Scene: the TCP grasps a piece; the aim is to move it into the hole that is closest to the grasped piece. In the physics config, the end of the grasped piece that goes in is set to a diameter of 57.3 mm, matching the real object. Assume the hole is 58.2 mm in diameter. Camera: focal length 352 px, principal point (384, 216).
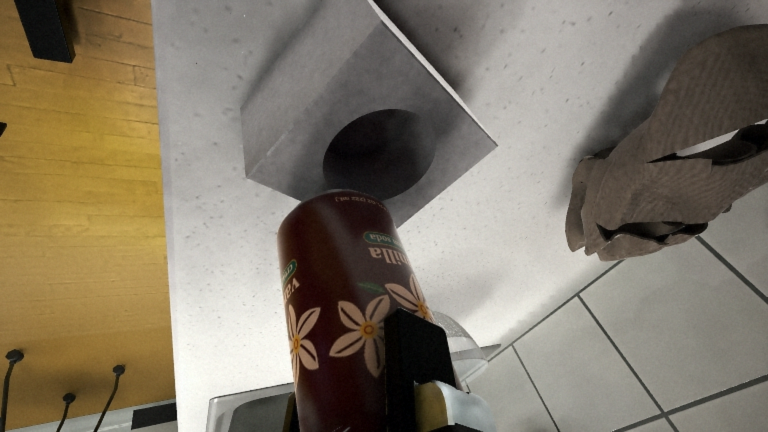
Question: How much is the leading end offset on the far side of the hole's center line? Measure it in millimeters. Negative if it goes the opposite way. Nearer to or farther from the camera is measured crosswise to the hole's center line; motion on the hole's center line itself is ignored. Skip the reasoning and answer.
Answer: 17.8
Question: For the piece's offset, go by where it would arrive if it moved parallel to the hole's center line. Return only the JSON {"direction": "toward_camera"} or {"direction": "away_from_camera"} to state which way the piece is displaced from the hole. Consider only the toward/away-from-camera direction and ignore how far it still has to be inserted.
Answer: {"direction": "away_from_camera"}
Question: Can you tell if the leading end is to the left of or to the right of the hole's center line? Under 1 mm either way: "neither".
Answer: left
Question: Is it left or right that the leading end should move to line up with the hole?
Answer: right
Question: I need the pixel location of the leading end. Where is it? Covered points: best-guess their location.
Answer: (332, 221)
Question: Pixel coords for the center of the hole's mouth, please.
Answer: (381, 161)
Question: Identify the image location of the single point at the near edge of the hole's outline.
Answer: (369, 112)
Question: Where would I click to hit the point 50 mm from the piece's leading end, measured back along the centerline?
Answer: (356, 309)
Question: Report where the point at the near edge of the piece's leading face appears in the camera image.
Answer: (317, 191)
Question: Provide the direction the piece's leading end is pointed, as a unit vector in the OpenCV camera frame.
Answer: [-0.29, -0.73, 0.62]
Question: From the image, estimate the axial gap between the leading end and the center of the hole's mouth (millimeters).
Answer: 11.3 mm
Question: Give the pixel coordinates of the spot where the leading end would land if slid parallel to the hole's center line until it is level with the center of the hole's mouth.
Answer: (328, 205)
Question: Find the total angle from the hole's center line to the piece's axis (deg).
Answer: 1°
